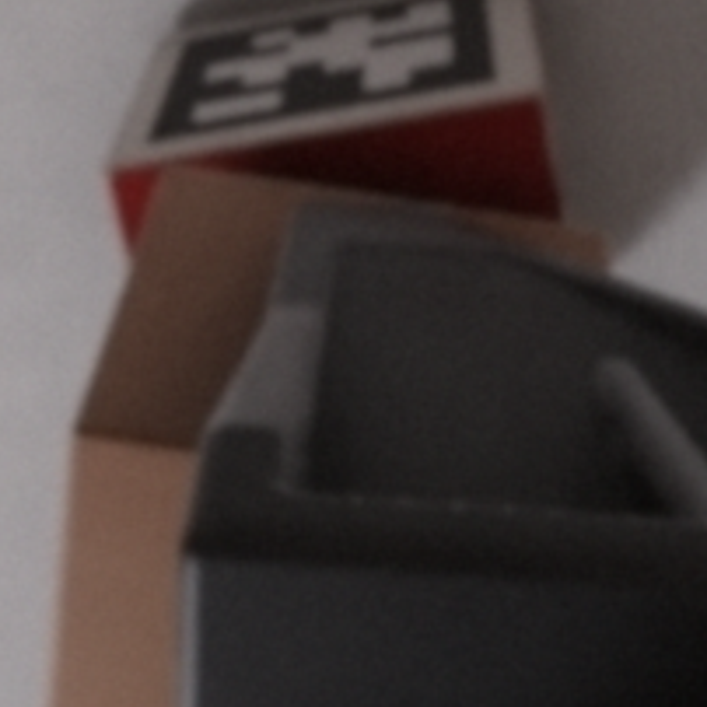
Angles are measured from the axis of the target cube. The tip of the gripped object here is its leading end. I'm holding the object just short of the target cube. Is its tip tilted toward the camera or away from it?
Toward the camera.
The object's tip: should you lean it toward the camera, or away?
away
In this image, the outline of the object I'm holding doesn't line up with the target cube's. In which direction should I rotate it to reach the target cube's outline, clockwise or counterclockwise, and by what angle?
Counterclockwise, 20°.
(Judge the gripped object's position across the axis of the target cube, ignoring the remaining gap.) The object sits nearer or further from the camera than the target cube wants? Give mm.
Further, 4 mm.
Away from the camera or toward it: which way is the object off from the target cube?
away
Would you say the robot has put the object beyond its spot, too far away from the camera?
Yes
